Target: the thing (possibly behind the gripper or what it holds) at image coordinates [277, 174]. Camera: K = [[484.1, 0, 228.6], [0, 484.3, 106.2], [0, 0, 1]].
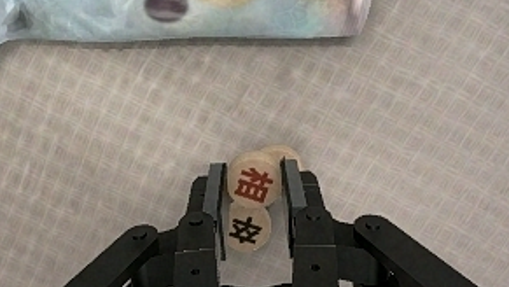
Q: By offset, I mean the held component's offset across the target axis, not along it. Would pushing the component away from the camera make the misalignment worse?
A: No
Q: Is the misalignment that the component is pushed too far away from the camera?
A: No
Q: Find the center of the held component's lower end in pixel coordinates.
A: (254, 174)
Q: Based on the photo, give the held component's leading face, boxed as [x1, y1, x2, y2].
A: [227, 148, 281, 199]
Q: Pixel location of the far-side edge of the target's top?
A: (280, 198)
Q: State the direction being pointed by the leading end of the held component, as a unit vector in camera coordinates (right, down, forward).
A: [0.05, -0.25, 0.97]
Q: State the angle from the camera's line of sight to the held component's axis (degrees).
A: 22°
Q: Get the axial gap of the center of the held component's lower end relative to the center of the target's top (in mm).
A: 10.0 mm
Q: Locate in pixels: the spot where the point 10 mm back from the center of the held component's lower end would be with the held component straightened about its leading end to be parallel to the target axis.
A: (254, 182)
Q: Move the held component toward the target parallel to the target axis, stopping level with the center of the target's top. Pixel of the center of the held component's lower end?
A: (253, 166)
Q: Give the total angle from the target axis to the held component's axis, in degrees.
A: 3°
